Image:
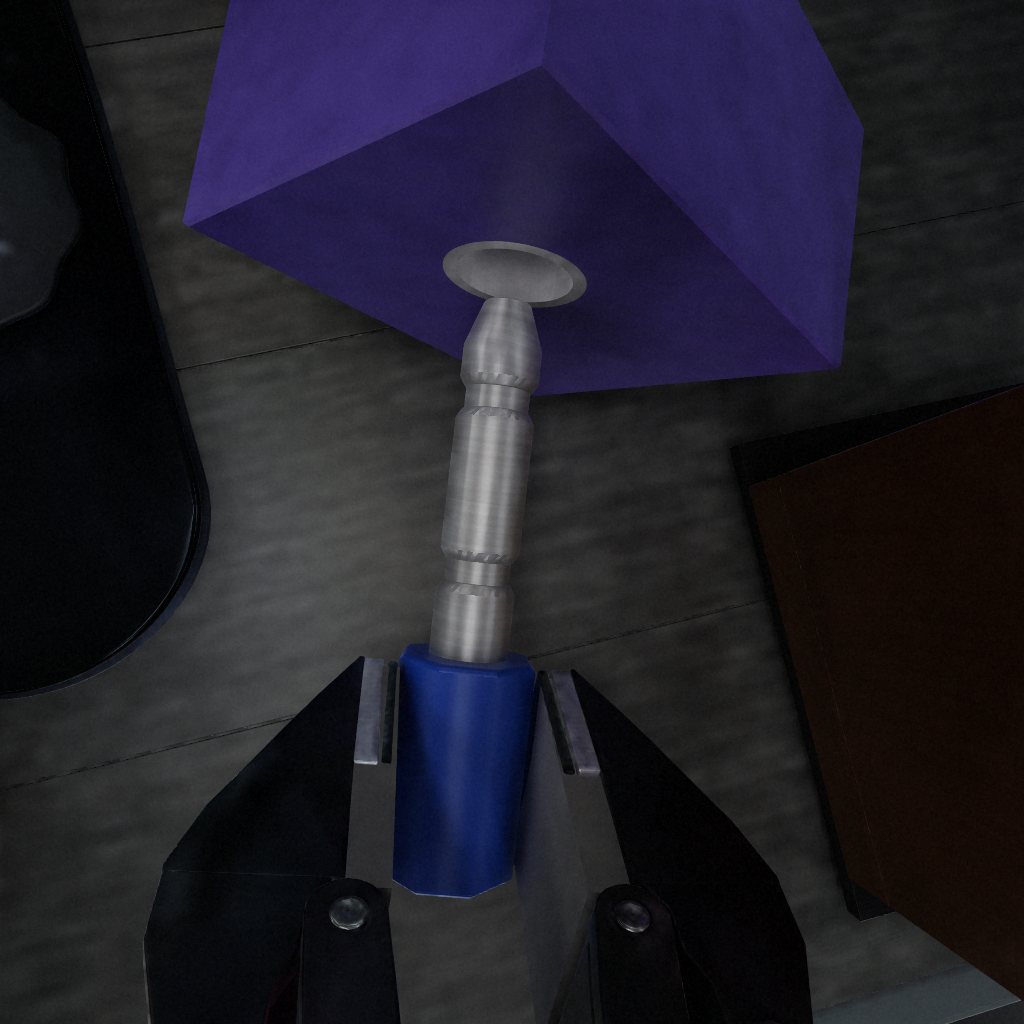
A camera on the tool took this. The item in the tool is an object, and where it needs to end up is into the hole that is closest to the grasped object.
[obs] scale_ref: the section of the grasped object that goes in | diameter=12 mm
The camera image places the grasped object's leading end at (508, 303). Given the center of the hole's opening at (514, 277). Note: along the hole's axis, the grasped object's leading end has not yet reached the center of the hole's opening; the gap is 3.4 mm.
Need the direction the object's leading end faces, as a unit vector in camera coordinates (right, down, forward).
[0.11, -0.99, 0.01]
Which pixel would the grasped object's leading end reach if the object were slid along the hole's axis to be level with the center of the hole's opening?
(511, 282)
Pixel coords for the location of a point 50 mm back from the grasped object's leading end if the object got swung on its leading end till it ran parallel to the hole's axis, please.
(457, 631)
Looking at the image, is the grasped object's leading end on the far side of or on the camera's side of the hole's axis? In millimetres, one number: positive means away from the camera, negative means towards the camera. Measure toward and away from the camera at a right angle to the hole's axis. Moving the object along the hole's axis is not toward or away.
1.9
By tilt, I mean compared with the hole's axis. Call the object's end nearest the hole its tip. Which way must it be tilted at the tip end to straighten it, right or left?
right
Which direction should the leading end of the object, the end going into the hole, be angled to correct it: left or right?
right
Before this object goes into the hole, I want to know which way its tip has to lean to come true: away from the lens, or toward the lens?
Away from the lens
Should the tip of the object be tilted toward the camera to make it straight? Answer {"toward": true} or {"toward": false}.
{"toward": false}
